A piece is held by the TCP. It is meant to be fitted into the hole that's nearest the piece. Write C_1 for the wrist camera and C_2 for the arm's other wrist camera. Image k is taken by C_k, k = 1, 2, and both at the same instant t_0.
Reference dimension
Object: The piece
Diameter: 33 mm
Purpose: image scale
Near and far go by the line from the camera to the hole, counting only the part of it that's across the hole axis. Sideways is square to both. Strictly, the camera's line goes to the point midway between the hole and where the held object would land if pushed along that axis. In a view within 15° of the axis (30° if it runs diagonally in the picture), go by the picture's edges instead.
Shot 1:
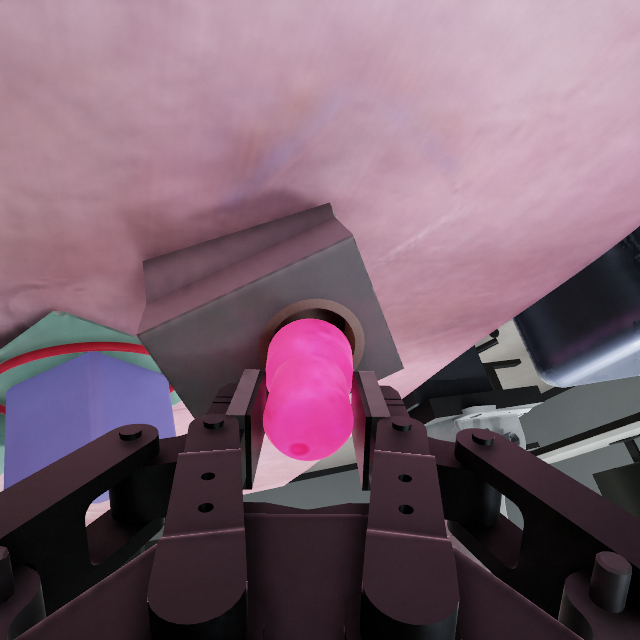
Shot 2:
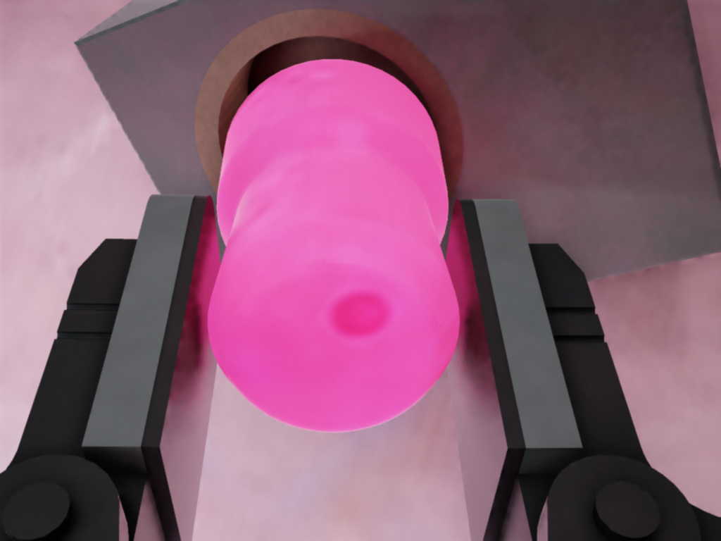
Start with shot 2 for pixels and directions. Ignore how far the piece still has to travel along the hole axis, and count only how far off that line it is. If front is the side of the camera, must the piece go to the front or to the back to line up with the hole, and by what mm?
To the back, 0.8 mm.

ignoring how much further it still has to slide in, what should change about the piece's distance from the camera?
make it farther

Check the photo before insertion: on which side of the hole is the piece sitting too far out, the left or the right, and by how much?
The right, 1.6 mm

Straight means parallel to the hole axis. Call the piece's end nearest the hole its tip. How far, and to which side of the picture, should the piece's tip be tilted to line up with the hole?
10.3° to the right

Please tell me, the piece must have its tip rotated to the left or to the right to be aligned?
To the right.
